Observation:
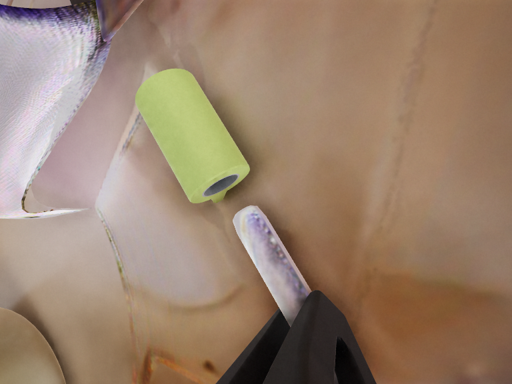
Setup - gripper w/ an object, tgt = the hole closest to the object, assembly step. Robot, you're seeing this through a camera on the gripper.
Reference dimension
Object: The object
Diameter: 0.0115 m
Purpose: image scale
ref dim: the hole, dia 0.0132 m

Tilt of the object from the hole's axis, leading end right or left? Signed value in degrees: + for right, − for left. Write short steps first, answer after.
Leading end at (243, 210)
30 mm back along its center line: (289, 289)
If it were straight, that would be at (289, 287)
The difference has a component of 0.6 px left
At about 3.06 px/mm, that's 0.6 / 3.06 = 0.2 mm
Its rear end leans asin(0.2 / 30) = 0° that way
Answer: 0

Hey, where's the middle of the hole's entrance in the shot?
(221, 185)

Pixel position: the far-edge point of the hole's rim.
(223, 189)

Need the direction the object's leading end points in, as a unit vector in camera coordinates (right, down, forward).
[-0.51, -0.83, 0.24]

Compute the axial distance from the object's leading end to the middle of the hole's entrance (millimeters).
11.1 mm

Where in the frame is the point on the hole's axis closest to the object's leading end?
(237, 213)

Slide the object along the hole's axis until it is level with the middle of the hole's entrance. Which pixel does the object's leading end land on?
(227, 184)
